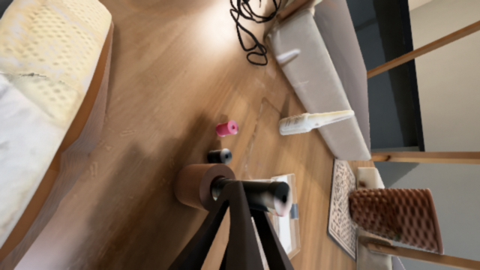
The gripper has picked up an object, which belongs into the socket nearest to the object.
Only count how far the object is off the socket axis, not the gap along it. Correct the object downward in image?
No
